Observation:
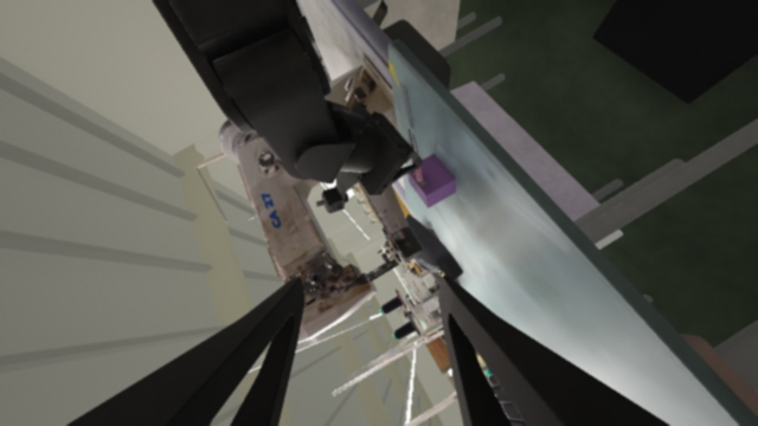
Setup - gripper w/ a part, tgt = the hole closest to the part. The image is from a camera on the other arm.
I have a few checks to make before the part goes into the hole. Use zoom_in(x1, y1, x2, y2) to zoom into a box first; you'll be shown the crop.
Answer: zoom_in(340, 110, 460, 230)
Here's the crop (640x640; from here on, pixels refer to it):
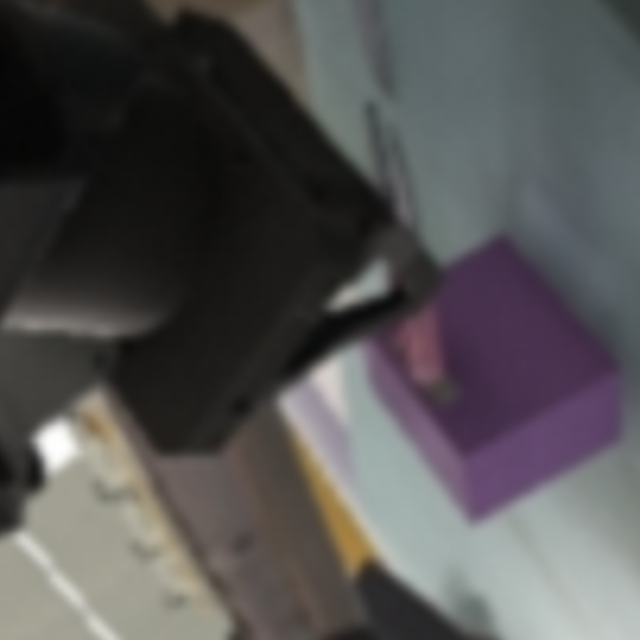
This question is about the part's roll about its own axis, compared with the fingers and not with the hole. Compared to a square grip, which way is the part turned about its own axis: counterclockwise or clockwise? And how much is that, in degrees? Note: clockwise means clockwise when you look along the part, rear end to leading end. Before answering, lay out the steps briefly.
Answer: Across its leading end, its midline runs from (411, 368) to (433, 359)
Square in the fingers, that would run from (413, 369) to (432, 358)
So it's rolled about 14° clockwise
Answer: Clockwise, 14°
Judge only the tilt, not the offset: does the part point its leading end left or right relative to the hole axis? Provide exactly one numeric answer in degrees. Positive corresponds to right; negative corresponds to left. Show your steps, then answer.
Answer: Leading end at (422, 363)
50 mm back along its center line: (402, 260)
If it were straight, that would be at (403, 259)
The difference has a component of 1.4 px left
At about 3.64 px/mm, that's 1.4 / 3.64 = 0.4 mm
Its rear end leans asin(0.4 / 50) = 0° that way
Answer: 0
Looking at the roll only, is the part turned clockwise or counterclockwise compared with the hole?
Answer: Clockwise
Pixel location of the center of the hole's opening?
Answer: (422, 367)
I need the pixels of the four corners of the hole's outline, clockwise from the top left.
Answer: (388, 344), (411, 331), (457, 390), (433, 404)
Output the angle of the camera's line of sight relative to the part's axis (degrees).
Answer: 36°
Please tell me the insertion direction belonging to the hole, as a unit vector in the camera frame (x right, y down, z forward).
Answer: [0.24, 0.46, 0.85]
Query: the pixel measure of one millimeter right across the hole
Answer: 3.3
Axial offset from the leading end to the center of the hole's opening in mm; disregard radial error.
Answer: Hard to tell from this far: probably 0 to 6 mm. A closer look would settle it.
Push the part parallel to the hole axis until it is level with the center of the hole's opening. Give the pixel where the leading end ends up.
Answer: (423, 366)
